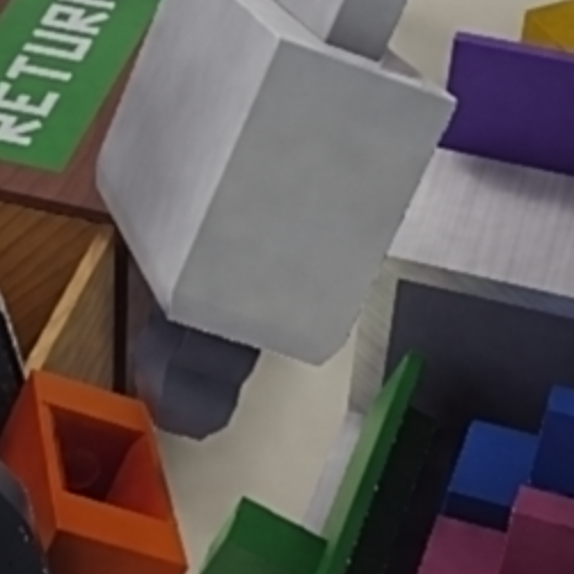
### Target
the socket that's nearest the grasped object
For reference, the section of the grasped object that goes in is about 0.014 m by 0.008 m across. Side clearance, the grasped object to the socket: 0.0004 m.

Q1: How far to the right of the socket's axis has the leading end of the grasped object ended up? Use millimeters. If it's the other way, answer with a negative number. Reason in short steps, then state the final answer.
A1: Leading end at (167, 414), socket at (104, 462)
Gap along the axis ≈ 7.4 mm
Pushed straight in, it lands at (137, 473)
Its miss has a component of 34.5 px to the right
Scale that way ≈ 9.71 px/mm
Offset = 34.5 / 9.71 = 3.6 mm
Final answer: 3.6
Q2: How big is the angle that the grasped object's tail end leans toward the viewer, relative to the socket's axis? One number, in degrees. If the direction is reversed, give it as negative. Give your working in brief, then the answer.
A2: Leading end at (167, 414)
30 mm back along its center line: (284, 143)
If it were straight, that would be at (297, 156)
The difference has a component of 8.5 px away from the viewer
At about 2.79 px/mm, that's 8.5 / 2.79 = 3.0 mm
Its tail end leans asin(3.0 / 30) = 6° that way, so its leading end points toward the viewer
Final answer: -6
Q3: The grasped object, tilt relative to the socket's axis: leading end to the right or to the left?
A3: right
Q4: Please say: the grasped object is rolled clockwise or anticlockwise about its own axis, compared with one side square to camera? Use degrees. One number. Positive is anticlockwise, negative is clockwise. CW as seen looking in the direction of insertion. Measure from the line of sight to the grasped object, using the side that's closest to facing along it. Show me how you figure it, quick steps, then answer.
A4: Across its leading end, its midline runs from (138, 405) to (196, 423)
Square to the camera, that would run from (137, 401) to (196, 427)
So it's rolled about 19° anticlockwise
Final answer: 19
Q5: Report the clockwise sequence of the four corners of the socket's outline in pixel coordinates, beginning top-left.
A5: (51, 409), (139, 437), (160, 518), (67, 489)
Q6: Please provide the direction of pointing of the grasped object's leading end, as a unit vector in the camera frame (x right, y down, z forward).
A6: [-0.34, 0.88, 0.33]
